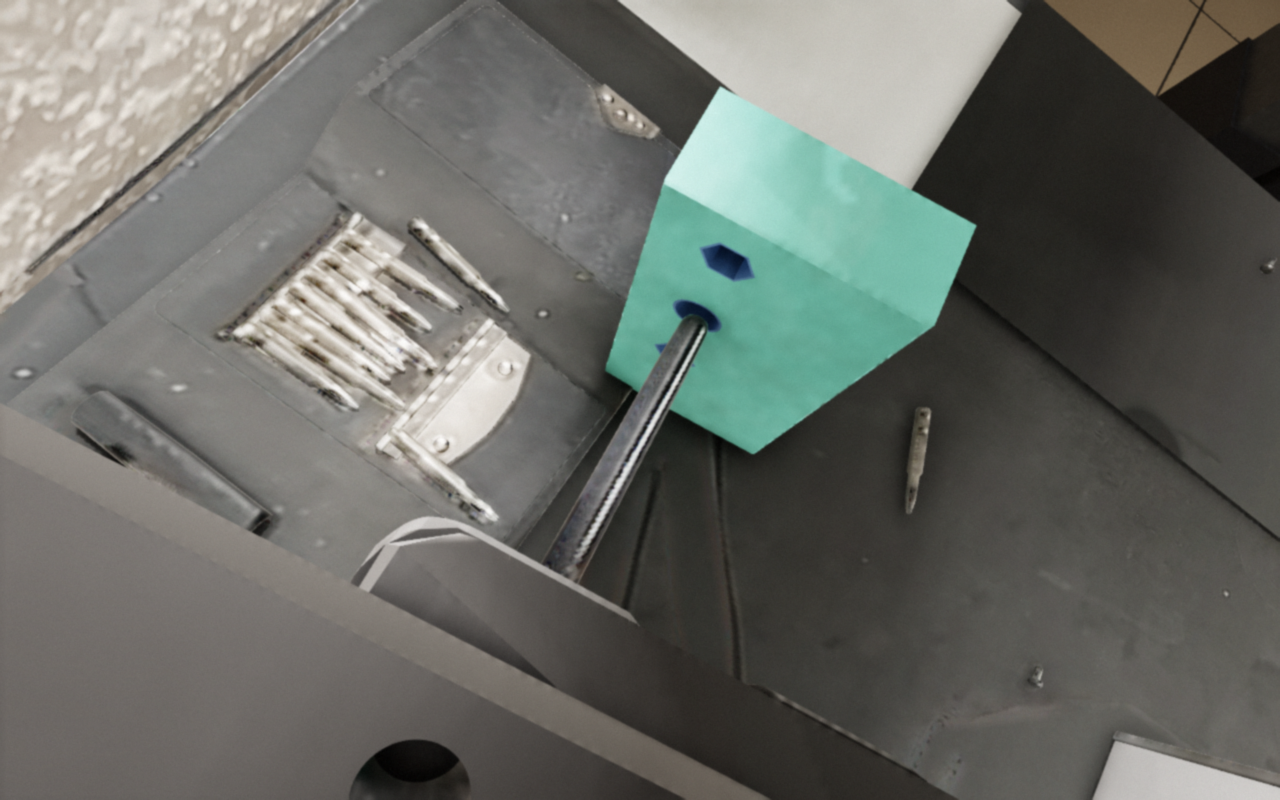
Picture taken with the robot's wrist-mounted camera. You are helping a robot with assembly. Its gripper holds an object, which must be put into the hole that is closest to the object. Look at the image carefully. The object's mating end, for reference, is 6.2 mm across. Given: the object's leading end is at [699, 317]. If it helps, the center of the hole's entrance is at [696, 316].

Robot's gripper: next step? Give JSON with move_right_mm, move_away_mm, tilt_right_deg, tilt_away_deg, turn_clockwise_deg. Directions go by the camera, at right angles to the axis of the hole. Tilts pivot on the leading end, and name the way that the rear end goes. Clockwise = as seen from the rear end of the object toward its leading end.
{"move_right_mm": -0.5, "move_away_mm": 4.1, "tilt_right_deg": 0, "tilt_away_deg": -4, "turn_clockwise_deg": 0}
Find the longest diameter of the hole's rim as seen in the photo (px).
48 px
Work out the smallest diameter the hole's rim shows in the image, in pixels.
21 px
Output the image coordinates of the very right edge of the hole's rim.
[718, 327]
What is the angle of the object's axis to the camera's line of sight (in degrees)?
68 degrees
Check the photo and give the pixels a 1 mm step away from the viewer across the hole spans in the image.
2.3
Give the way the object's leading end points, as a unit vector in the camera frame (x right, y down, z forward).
[0.47, -0.85, 0.25]
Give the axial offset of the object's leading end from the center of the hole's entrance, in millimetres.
1.8 mm
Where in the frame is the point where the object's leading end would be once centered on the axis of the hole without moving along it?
[692, 323]
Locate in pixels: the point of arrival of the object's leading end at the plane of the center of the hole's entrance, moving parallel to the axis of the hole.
[704, 309]
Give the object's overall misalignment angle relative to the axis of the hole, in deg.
4 degrees
